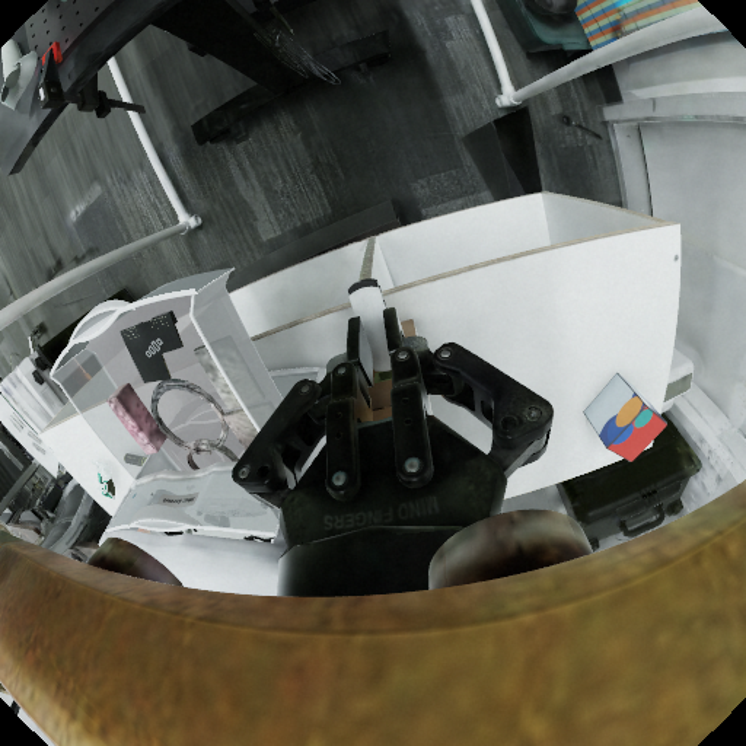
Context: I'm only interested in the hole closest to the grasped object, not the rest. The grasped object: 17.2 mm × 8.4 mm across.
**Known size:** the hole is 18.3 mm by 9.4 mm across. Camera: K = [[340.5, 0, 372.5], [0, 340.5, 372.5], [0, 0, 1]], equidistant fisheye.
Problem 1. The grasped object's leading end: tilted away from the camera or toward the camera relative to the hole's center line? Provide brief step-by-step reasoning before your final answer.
If it were straight, the grasped object would be seen about 59° from end-on
It's seen about 66° from end-on
Its back end leans 66 - 59 = 7° away from the camera, so its leading end points toward the camera
Final answer: Toward
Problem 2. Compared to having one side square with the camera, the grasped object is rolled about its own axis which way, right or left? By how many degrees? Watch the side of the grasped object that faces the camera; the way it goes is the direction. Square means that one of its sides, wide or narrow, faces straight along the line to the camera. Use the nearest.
Left, 8 degrees
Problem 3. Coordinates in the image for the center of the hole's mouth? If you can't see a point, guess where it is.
(392, 373)
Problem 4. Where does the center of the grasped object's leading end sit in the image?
(390, 369)
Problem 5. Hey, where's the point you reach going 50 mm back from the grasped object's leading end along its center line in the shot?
(364, 290)
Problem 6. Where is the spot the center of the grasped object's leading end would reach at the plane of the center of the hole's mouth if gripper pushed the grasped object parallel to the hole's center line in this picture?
(392, 375)
